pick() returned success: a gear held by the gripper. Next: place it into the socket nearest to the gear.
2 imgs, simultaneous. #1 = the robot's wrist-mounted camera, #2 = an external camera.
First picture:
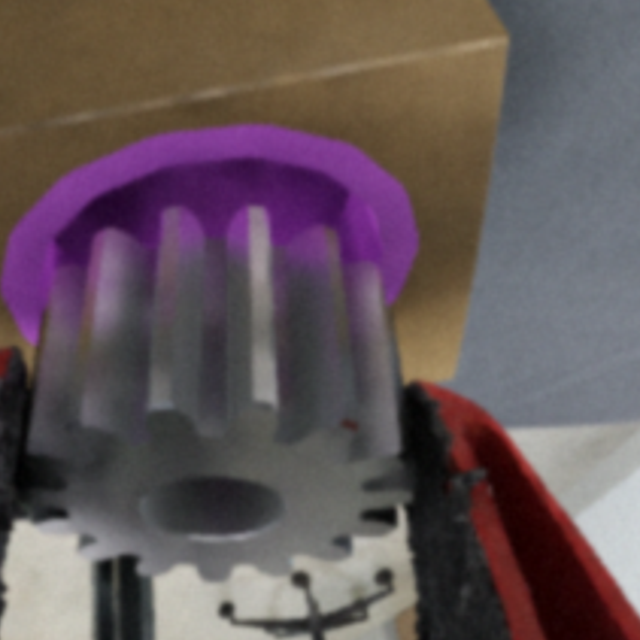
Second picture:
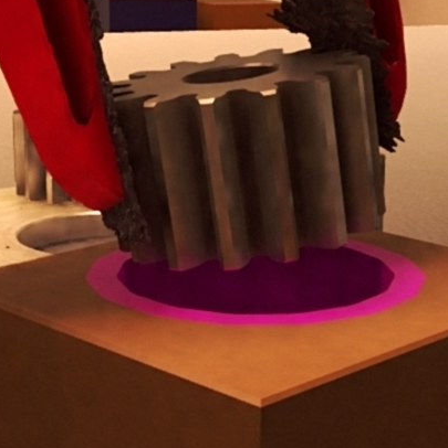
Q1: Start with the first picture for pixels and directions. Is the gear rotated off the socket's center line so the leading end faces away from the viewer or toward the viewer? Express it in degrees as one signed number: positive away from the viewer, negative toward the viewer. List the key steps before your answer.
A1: Leading end at (217, 326)
20 mm back along its center line: (214, 470)
If it were straight, that would be at (239, 474)
The difference has a component of 5.5 px toward the viewer
At about 3.76 px/mm, that's 5.5 / 3.76 = 1.5 mm
Its tail end leans asin(1.5 / 20) = 4° that way, so its leading end points away from the viewer
=> +4

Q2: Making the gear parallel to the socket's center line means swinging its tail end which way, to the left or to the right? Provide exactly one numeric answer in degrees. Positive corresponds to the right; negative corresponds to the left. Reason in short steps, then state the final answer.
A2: Leading end at (217, 326)
20 mm back along its center line: (214, 470)
If it were straight, that would be at (239, 474)
The difference has a component of 23.3 px to the left
At about 9.28 px/mm, that's 23.3 / 9.28 = 2.5 mm
Its tail end leans asin(2.5 / 20) = 7° that way, so its leading end points to the right
=> +7
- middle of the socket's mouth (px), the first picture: (213, 282)
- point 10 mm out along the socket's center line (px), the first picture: (223, 347)
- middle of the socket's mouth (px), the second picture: (256, 272)
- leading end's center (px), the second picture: (252, 227)
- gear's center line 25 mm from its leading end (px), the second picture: (231, 72)
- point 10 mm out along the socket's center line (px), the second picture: (256, 211)
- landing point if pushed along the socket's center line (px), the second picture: (252, 271)
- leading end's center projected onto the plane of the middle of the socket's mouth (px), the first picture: (210, 279)

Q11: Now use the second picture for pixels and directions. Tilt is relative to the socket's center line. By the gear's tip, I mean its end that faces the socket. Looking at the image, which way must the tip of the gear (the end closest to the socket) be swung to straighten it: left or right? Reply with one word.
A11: left

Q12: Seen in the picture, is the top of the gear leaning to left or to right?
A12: left

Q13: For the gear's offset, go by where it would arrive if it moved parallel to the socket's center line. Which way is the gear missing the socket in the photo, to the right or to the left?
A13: It's missing it to the left.

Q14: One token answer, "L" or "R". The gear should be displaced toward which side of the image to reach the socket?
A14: R
